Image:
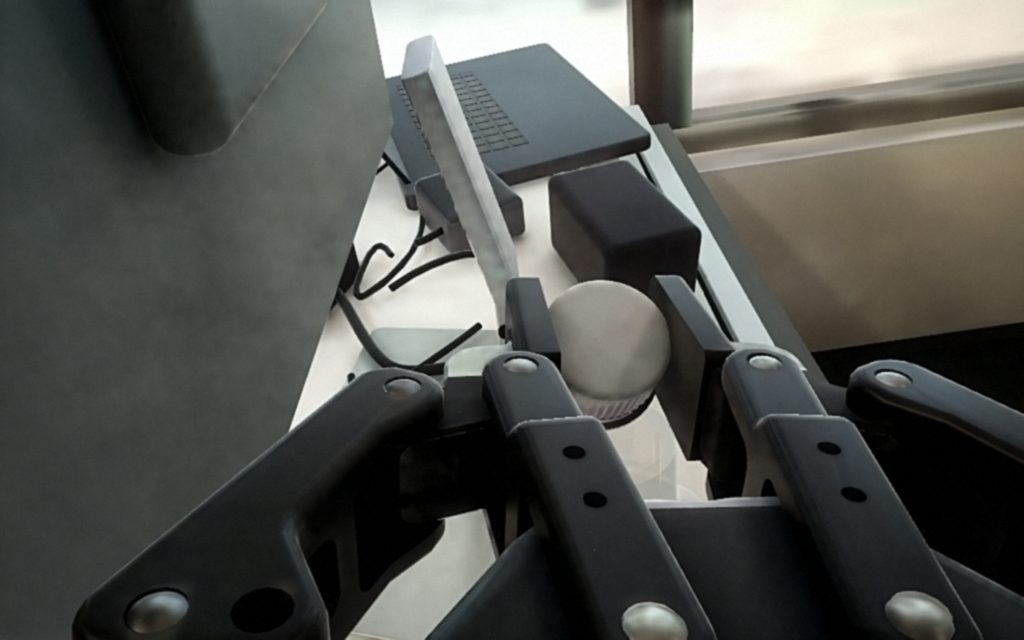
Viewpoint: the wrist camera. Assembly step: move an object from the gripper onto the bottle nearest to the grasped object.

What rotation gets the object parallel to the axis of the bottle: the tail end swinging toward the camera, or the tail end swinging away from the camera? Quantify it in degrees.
Away, 29°
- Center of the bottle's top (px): (613, 443)
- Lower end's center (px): (592, 369)
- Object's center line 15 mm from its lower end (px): (606, 339)
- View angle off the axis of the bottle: 46°
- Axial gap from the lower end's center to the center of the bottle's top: 18.1 mm
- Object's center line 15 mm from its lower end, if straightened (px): (588, 310)
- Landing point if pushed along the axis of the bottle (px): (597, 433)
